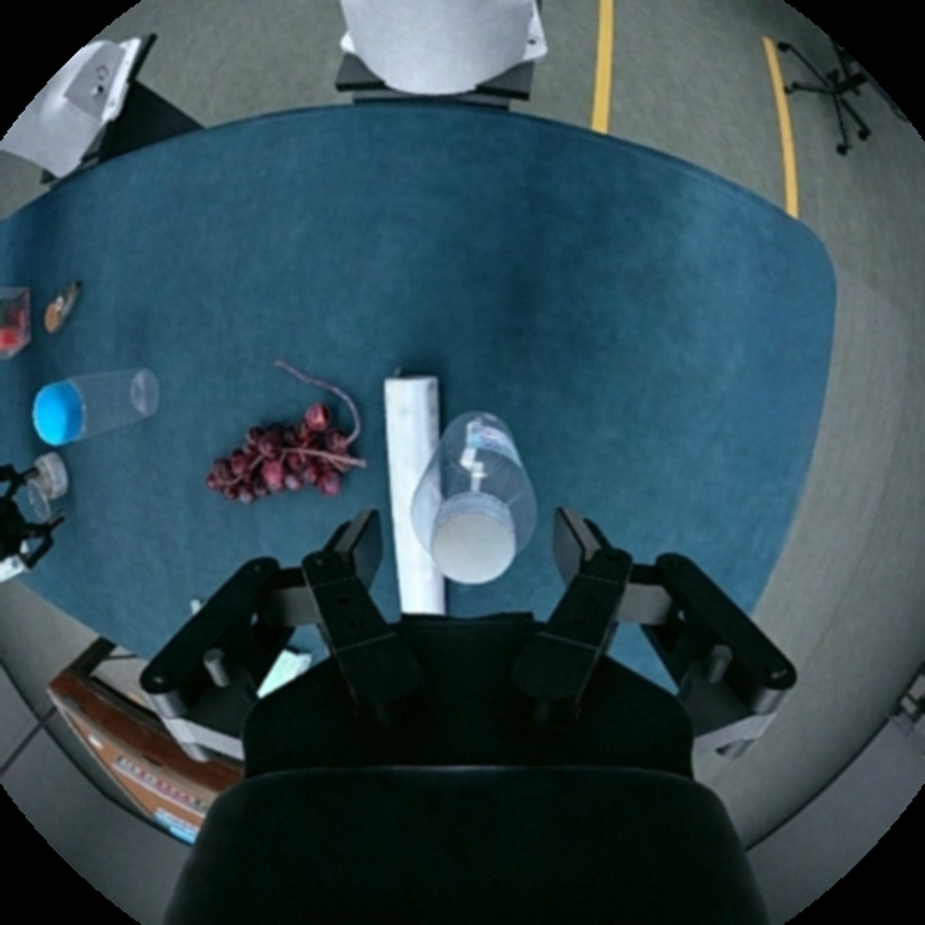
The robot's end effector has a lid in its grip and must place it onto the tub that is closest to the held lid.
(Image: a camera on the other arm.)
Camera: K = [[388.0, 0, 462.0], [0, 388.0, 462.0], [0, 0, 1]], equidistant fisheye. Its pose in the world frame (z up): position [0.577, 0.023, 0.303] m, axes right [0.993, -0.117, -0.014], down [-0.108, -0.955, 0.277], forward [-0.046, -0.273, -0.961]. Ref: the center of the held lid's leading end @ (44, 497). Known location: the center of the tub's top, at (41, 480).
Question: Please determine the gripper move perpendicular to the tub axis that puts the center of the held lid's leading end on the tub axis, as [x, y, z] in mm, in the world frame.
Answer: [-3.4, 22.4, 0.0]
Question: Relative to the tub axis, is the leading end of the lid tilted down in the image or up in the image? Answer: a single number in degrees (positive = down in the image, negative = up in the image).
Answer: -6
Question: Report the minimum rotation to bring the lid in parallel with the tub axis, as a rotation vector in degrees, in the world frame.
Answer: [-6, 2, 0]
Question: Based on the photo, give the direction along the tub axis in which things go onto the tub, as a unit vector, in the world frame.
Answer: [0.00, 0.00, -1.00]
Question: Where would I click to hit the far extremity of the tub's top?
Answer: (35, 483)
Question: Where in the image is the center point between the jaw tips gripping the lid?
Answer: (50, 493)
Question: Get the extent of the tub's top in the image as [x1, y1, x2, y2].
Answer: [33, 460, 50, 499]
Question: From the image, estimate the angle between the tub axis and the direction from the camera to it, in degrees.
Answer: 65
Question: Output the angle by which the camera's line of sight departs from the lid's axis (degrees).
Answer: 68
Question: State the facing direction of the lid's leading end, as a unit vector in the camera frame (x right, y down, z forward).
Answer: [0.03, -0.38, 0.92]
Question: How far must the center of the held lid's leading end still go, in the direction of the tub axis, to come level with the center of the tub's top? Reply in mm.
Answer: Hard to tell from this far: roughly 0 to 27 mm. A closer look would help.
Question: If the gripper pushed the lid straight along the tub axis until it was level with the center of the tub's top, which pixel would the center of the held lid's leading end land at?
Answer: (47, 495)
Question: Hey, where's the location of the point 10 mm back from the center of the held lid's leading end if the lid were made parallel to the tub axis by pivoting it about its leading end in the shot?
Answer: (38, 499)
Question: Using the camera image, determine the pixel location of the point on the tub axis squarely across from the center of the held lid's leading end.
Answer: (38, 481)
